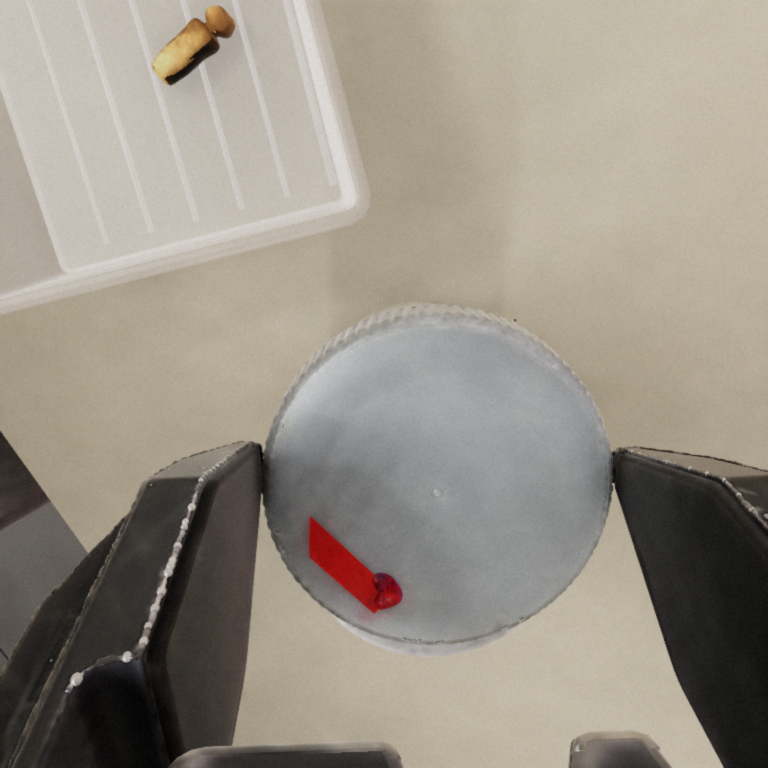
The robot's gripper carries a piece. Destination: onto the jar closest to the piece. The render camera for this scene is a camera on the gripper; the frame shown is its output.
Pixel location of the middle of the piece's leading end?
[433, 469]
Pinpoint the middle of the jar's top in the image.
[434, 535]
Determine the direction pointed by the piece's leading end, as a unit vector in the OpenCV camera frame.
[0.01, -0.22, 0.97]
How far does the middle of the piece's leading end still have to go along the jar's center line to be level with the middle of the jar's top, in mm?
1.4 mm
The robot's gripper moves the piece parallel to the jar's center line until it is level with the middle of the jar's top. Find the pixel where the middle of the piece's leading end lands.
[433, 466]
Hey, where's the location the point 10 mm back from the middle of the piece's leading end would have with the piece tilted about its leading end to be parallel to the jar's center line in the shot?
[437, 492]
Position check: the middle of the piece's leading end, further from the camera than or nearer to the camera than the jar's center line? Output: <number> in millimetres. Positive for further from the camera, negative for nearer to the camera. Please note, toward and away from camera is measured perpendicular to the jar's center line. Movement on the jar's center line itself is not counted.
-11.3
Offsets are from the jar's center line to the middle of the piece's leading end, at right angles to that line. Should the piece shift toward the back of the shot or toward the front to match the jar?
Toward the back
